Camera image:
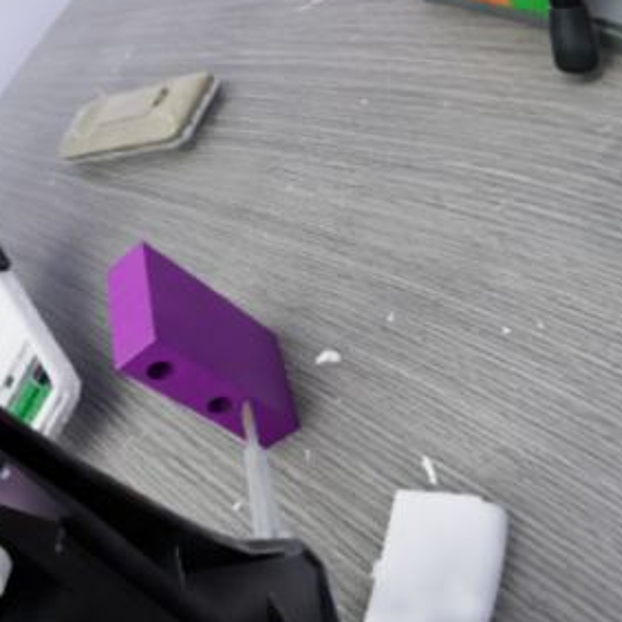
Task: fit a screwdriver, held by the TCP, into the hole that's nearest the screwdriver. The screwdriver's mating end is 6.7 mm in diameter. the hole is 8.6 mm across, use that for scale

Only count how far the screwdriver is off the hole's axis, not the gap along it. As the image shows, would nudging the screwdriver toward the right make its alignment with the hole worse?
Yes
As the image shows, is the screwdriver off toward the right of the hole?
Yes
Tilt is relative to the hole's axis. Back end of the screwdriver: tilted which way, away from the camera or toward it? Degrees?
Toward the camera, 12°
